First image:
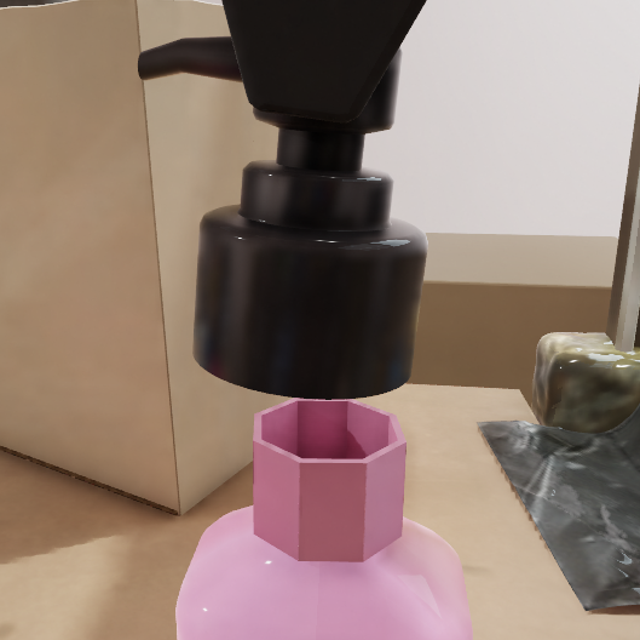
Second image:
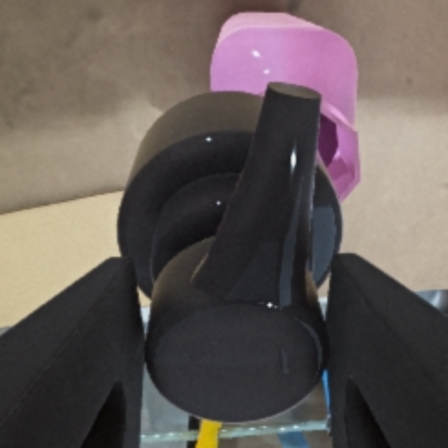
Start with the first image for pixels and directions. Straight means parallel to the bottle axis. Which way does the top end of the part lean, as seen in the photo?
Right

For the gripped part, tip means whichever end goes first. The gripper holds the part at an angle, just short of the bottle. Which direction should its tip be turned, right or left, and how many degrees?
Right, 4 degrees

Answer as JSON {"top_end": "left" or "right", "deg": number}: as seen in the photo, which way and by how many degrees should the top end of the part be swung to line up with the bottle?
{"top_end": "left", "deg": 4}

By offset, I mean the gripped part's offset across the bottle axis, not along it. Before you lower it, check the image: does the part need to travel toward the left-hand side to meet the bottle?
No

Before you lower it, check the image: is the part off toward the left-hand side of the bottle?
Yes

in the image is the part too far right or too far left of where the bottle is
too far left

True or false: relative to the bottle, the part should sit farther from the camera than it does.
True

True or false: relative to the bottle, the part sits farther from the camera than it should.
False
